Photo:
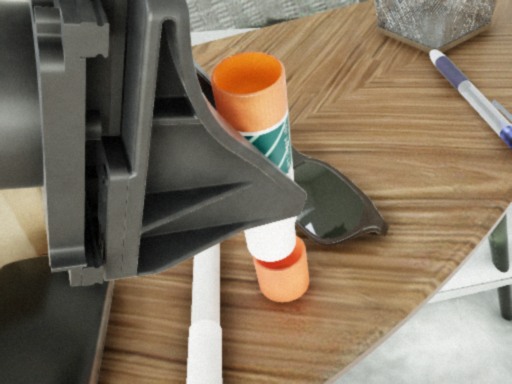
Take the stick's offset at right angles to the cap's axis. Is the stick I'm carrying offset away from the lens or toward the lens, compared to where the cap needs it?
It's offset toward the lens.
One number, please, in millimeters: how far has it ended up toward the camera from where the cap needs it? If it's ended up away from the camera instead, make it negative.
+3 mm
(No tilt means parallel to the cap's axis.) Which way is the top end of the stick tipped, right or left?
It's tipped right.
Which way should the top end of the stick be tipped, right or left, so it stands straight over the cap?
It should be tipped left.
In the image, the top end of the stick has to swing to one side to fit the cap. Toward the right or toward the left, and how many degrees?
Toward the left, 2°
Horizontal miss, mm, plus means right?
-3 mm
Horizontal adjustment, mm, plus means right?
3 mm
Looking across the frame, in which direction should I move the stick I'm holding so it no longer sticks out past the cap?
To the right.
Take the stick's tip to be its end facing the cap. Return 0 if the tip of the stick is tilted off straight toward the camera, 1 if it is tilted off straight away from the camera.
1
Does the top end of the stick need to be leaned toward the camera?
No
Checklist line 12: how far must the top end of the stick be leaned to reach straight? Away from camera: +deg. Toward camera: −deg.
7°
